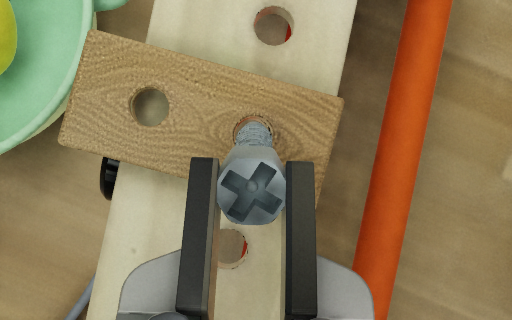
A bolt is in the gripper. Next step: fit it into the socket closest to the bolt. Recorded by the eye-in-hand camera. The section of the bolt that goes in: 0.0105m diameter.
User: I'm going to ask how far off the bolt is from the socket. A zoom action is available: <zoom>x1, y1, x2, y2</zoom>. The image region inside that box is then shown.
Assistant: <zoom>200, 60, 330, 190</zoom>
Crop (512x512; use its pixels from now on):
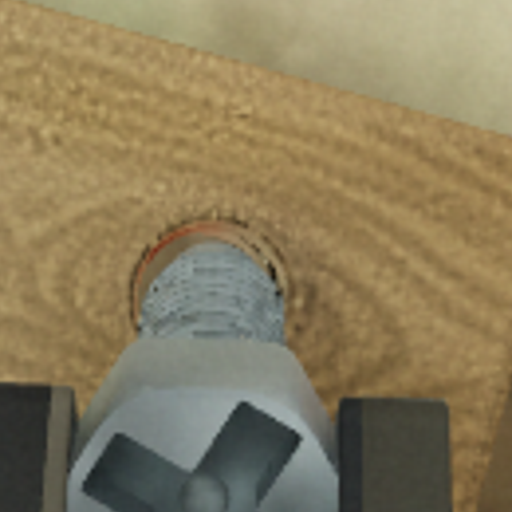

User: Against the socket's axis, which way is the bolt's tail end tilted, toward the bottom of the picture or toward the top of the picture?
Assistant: Down

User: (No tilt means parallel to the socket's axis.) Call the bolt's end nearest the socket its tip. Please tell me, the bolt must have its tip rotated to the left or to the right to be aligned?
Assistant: To the left.
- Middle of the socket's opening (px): (211, 298)
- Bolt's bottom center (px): (213, 290)
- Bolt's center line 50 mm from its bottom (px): (204, 509)
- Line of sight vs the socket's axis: 3°
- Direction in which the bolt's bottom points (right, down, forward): [0.01, -0.31, 0.95]
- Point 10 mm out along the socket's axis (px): (213, 292)
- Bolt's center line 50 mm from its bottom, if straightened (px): (227, 241)
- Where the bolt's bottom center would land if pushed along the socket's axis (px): (212, 294)
